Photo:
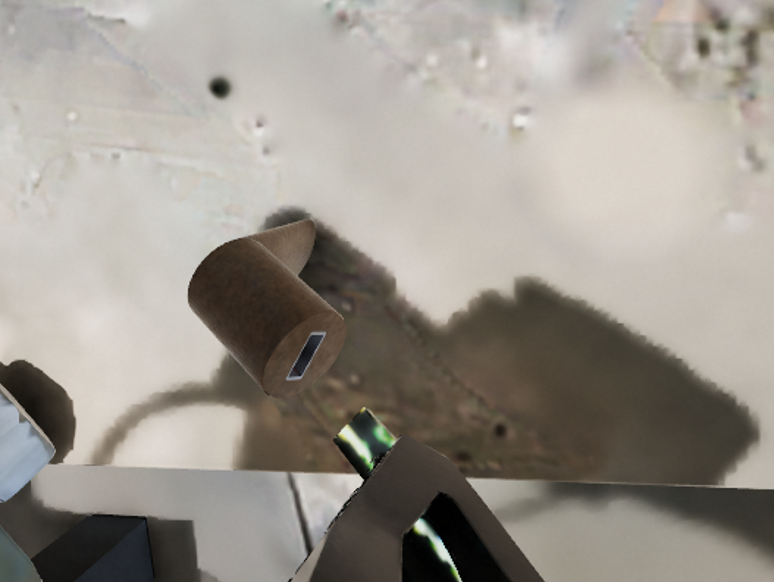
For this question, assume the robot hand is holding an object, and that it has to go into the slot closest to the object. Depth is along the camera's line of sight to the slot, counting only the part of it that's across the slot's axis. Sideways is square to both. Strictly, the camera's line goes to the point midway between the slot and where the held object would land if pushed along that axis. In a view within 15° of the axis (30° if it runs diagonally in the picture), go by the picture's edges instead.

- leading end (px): (350, 424)
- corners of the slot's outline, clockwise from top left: (310, 335), (324, 335), (301, 376), (287, 377)
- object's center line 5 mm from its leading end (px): (366, 442)
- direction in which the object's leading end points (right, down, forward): [-0.59, -0.58, 0.56]
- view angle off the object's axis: 72°
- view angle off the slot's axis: 60°
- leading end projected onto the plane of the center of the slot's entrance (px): (298, 369)
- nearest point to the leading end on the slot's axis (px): (359, 409)

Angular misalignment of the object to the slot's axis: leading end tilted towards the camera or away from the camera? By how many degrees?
towards, 6°

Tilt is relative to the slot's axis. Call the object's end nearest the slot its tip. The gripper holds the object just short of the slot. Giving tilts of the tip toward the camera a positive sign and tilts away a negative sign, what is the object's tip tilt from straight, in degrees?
+6°

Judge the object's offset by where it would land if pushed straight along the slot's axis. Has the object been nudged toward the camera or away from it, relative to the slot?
Away from it

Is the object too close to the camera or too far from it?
Too far

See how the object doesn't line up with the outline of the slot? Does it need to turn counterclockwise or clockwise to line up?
counterclockwise

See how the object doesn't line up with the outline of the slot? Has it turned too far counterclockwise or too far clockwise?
clockwise

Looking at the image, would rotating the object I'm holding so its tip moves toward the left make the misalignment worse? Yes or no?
No

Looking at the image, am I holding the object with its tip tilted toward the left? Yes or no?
No
